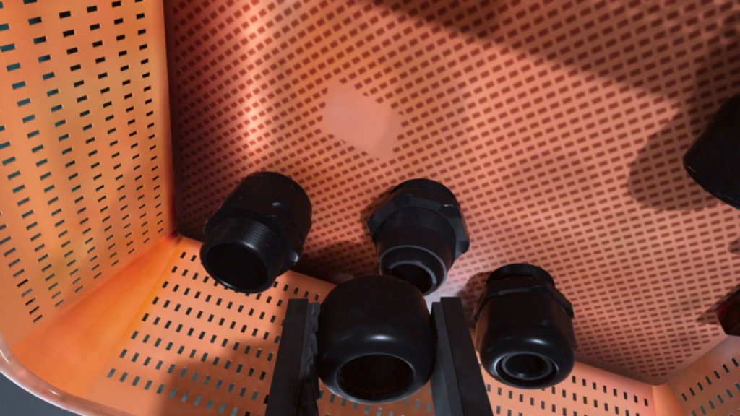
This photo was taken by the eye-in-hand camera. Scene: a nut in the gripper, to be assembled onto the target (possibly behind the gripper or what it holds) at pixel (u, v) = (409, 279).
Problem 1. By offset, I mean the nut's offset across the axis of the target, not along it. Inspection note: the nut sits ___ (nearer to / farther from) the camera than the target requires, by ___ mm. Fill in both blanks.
Farther from, 3.5 mm

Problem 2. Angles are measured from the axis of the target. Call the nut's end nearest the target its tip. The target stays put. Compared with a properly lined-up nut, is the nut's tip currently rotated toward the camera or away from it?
The tip is rotated 4° away from the camera.

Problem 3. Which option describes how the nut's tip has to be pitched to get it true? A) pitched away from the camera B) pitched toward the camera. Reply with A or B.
B

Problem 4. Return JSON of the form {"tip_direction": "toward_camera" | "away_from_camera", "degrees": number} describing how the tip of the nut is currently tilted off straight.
{"tip_direction": "away_from_camera", "degrees": 4}

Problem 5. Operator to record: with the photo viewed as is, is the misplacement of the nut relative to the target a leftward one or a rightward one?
Leftward

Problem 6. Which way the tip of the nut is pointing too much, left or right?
It points too much to the left.

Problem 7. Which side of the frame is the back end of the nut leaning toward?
Right

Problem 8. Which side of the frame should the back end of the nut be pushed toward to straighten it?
Left
